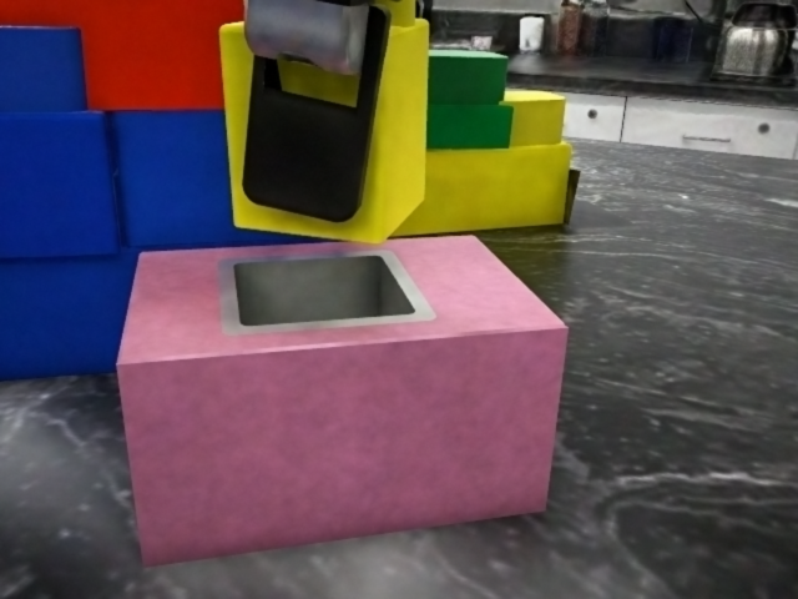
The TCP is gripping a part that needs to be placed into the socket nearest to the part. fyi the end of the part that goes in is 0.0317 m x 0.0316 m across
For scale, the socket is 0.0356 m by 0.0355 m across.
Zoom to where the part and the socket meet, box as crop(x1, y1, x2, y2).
crop(120, 10, 560, 450)
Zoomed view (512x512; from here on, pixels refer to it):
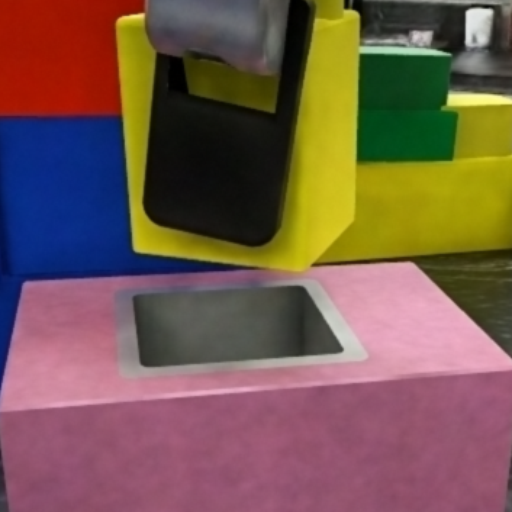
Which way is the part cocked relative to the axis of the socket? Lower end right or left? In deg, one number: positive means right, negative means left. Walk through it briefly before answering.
Lower end at [249, 234]
20 mm back along its center line: [247, 123]
If it were straight, that would be at [248, 123]
The difference has a component of 1.9 px left
At about 5.8 px/mm, that's 1.9 / 5.8 = 0.3 mm
Its top leans asin(0.3 / 20) = 1° that way, so its lower end points right
Answer: +1
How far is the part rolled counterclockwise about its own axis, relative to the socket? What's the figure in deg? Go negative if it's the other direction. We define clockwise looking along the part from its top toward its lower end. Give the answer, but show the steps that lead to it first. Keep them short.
Across its lower end, its midline runs from [170, 225] to [332, 243]
Matched to the socket, that would run from [161, 240] to [333, 229]
So it's rolled about 31° clockwise
Answer: -31
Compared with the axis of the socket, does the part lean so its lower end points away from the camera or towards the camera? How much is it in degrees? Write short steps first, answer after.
If it were straight, the part would be seen about 73° from end-on
It's seen about 72° from end-on
Its top leans 73 - 72 = 1° towards the camera, so its lower end points away from the camera
Answer: away, 1°
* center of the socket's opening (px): [231, 321]
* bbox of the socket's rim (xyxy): [132, 285, 346, 368]
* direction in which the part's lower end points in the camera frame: [-0.01, 0.91, 0.42]
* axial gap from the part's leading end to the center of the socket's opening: 17.0 mm
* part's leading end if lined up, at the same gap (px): [230, 235]
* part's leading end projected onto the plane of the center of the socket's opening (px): [250, 321]
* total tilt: 2°
